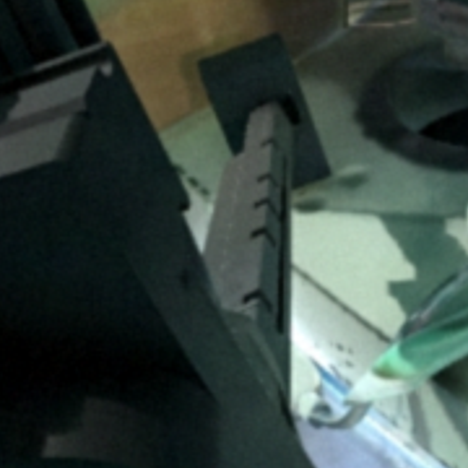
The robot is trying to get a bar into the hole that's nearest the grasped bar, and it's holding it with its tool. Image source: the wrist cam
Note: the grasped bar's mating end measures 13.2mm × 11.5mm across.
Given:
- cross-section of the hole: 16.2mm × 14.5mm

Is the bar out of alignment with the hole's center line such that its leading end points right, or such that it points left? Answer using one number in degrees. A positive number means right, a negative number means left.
+6
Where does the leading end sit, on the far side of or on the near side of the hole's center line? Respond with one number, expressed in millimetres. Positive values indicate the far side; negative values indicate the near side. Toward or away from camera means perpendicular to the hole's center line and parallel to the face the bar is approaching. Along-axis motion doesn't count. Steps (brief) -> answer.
Leading end at (271, 120), hole at (279, 113)
Gap along the axis ≈ 9.1 mm
Pushed straight in, it lands at (267, 108)
Its miss has a component of 8.6 px to the near side
Scale that way ≈ 2.09 px/mm
Offset = 8.6 / 2.09 = 4.1 mm
Answer: -4.1
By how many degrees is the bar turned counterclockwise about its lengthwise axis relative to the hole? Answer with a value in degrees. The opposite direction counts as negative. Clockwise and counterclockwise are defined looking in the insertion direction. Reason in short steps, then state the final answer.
Across its leading end, its midline runs from (258, 127) to (284, 112)
Matched to the hole, that would run from (257, 124) to (285, 115)
So it's rolled about 12° counterclockwise
Answer: +12
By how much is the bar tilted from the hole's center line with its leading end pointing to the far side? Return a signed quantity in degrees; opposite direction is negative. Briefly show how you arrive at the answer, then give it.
Leading end at (271, 120)
50 mm back along its center line: (267, 160)
If it were straight, that would be at (298, 193)
The difference has a component of 36.7 px to the near side
At about 2.34 px/mm, that's 36.7 / 2.34 = 15.7 mm
Its rear end leans asin(15.7 / 50) = 18° that way, so its leading end points to the far side
Answer: +18
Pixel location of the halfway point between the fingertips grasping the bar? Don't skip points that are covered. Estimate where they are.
(215, 347)
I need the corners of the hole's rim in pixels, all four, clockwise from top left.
(256, 103), (290, 91), (302, 122), (268, 135)
